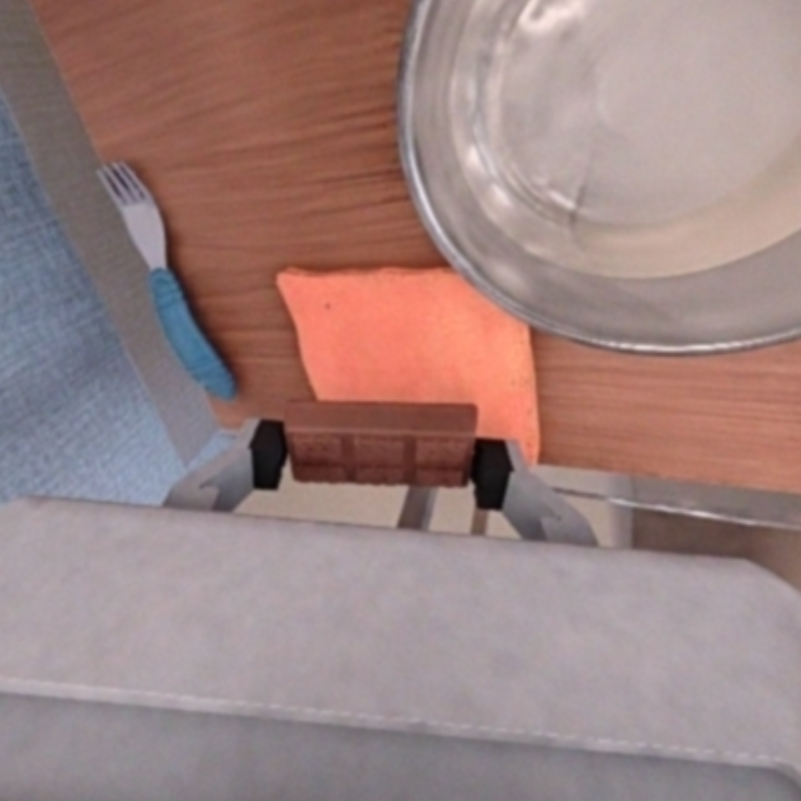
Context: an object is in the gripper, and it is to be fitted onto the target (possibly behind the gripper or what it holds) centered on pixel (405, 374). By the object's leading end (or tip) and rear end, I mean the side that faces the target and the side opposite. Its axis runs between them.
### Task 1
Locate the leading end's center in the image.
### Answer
[380, 435]

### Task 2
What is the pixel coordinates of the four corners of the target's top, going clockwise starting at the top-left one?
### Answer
[272, 273], [519, 257], [536, 475], [330, 451]

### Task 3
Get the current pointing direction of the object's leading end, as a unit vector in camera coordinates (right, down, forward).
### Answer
[0.06, -0.50, 0.86]

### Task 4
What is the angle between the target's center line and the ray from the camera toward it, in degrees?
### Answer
41 deg

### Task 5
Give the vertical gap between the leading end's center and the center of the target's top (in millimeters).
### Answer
38.8 mm

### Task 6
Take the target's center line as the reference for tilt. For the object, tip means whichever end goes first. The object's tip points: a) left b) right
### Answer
a

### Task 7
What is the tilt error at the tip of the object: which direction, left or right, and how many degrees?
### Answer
Left, 16°

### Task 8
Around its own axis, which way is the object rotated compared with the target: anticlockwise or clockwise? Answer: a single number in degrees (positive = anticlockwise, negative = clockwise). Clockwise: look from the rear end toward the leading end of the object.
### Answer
-12

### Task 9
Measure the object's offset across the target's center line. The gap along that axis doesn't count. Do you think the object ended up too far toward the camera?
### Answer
Yes
